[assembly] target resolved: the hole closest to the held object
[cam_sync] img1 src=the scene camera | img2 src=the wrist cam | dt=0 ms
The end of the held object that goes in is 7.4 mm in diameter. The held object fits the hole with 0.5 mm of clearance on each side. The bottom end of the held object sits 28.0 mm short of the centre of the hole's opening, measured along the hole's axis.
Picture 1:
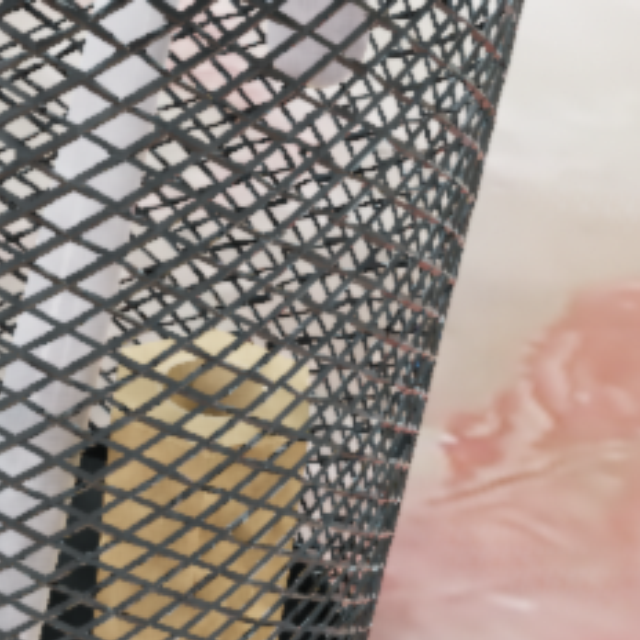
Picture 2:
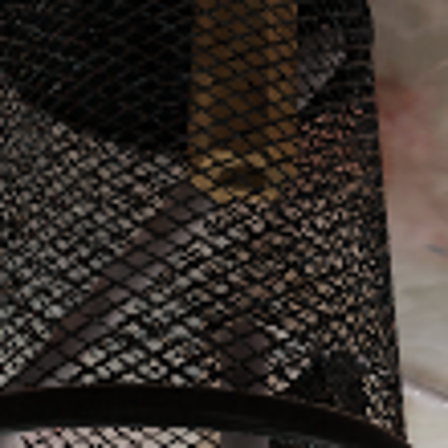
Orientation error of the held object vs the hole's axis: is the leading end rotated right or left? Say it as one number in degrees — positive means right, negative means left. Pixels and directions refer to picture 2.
-1
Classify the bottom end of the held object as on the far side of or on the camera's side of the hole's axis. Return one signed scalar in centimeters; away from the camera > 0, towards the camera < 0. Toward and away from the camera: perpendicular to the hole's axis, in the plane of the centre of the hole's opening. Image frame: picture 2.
-0.49
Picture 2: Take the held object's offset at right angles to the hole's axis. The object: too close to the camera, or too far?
Too close
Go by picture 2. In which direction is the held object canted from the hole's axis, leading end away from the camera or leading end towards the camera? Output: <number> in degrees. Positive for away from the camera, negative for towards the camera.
-6
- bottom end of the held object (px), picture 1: (316, 83)
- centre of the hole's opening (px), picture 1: (213, 387)
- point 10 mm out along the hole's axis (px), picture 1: (225, 282)
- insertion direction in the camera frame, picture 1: [-0.08, 0.79, 0.61]
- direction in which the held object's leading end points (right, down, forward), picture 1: [0.01, 0.78, 0.62]
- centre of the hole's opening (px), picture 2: (242, 177)
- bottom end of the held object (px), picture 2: (243, 320)
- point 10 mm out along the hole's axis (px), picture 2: (241, 230)
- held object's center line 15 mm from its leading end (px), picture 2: (243, 416)
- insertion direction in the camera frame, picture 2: [0.03, -0.93, 0.37]
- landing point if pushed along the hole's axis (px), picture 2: (245, 161)
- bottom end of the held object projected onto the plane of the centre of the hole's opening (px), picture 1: (272, 398)
